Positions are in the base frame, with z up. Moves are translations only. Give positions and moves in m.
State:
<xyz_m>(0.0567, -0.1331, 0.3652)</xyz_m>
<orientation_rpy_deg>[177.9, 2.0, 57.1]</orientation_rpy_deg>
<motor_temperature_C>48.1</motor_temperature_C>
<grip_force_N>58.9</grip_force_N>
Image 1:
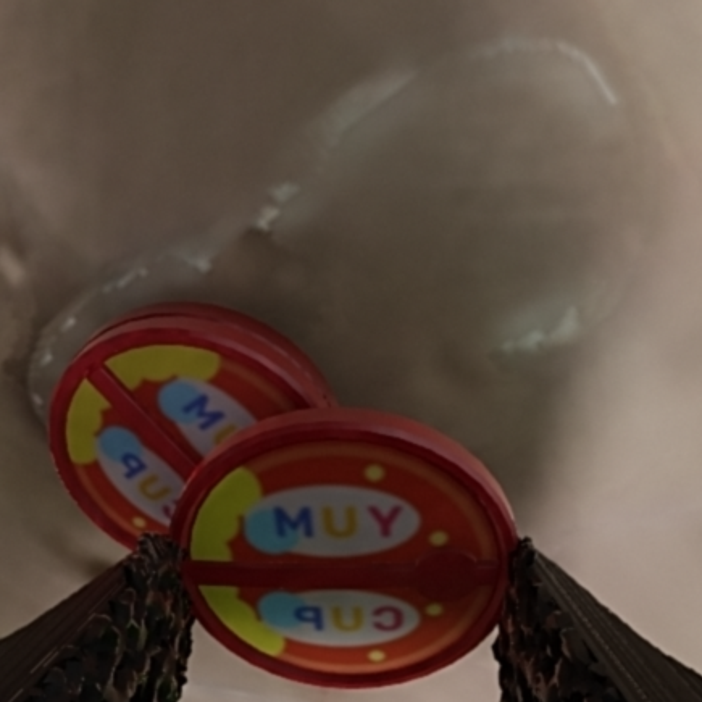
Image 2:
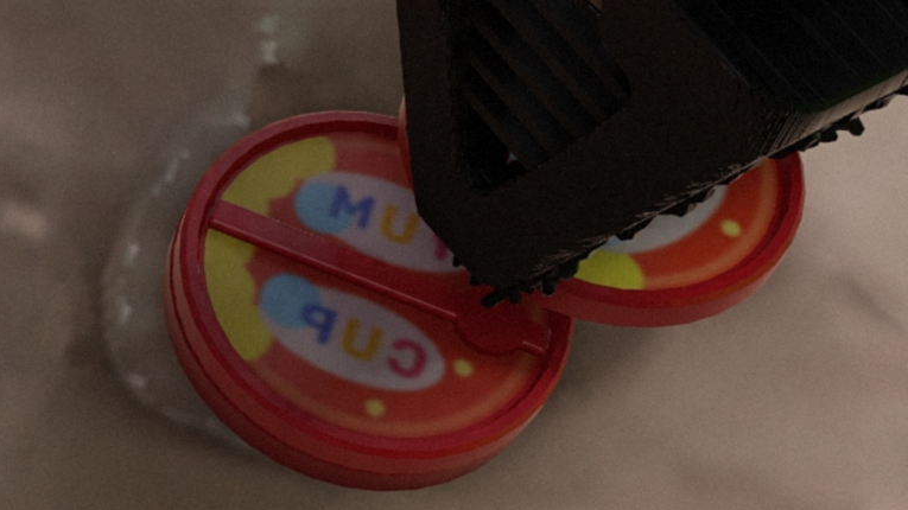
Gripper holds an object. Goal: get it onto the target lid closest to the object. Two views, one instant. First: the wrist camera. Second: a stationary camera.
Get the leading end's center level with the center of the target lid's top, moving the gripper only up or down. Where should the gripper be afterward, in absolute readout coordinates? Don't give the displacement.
(0.0567, -0.1331, 0.3518)
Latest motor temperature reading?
48.1 C
